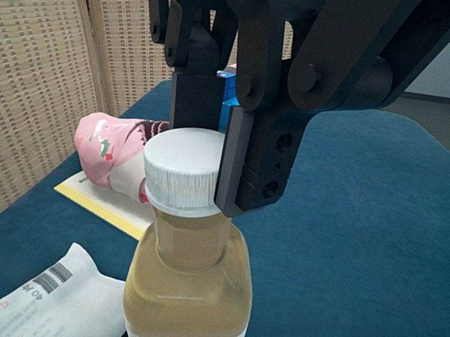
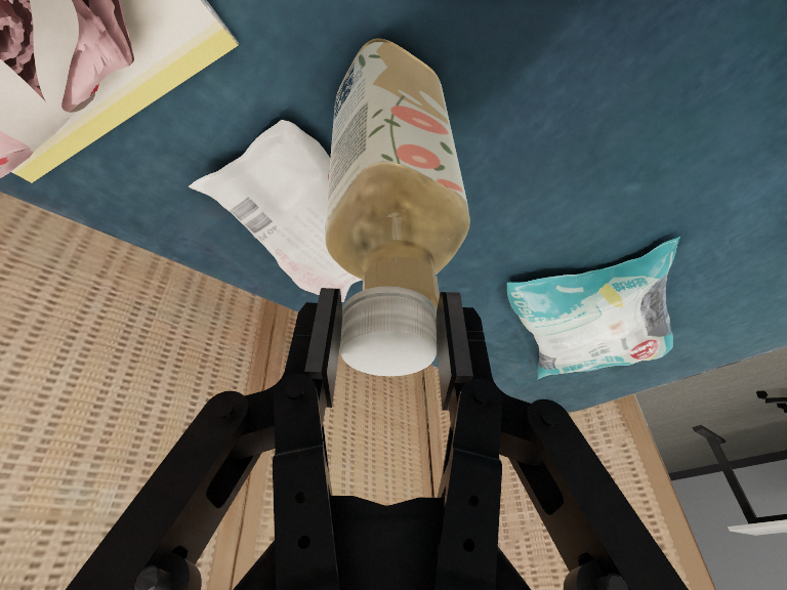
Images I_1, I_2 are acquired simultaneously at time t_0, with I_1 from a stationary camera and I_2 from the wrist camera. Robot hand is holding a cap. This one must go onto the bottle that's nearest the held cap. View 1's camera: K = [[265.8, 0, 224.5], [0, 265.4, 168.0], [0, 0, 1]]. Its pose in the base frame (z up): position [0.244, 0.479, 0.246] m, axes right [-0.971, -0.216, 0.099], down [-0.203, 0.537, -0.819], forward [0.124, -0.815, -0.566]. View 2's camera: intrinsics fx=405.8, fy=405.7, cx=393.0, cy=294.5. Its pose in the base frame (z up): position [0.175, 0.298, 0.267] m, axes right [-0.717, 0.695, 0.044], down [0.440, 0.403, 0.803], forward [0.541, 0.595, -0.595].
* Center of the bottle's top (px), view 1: [193, 202]
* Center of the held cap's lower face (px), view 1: [193, 186]
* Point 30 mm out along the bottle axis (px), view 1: [196, 135]
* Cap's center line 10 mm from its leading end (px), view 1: [193, 165]
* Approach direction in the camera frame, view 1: [-0.10, 0.82, 0.57]
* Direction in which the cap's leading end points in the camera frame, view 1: [-0.07, 0.85, 0.53]
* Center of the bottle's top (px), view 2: [401, 310]
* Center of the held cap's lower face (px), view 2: [389, 314]
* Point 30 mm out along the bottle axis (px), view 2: [406, 377]
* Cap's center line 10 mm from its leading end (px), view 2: [388, 336]
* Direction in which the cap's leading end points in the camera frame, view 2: [0.01, -0.80, 0.60]
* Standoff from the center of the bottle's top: 4 mm
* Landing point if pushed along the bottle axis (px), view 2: [388, 307]
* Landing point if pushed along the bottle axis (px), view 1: [193, 193]

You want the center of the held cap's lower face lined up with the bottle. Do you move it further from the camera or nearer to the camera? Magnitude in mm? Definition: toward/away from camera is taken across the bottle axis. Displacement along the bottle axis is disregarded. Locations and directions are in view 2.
3 mm further

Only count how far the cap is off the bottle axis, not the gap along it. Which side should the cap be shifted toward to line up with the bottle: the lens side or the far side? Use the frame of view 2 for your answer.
the far side

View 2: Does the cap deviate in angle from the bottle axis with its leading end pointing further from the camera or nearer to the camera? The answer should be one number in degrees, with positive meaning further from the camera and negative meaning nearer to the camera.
0
